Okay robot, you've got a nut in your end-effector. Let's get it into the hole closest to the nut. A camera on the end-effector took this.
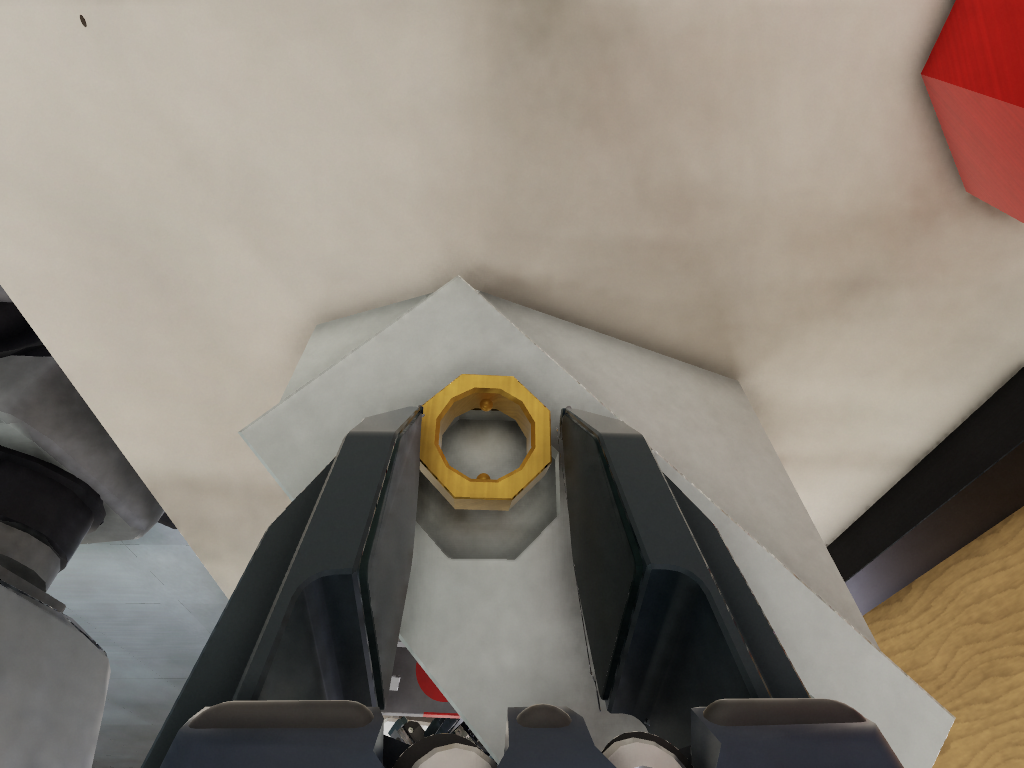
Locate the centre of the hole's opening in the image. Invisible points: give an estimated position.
(484, 479)
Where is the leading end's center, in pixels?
(484, 448)
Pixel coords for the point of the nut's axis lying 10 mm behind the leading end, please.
(485, 432)
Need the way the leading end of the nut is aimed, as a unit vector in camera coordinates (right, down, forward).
[-0.08, 0.45, 0.89]
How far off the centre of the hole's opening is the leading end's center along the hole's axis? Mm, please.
Unclear when looking along the axis: about 0 to 12 mm. A side view would settle it.
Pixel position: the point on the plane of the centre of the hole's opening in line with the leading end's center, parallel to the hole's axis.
(484, 451)
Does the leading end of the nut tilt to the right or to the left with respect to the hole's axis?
Left
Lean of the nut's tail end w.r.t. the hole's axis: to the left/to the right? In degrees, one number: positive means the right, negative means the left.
1.9
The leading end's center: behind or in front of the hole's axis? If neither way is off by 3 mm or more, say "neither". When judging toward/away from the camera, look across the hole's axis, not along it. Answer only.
Behind
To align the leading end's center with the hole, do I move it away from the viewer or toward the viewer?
Toward
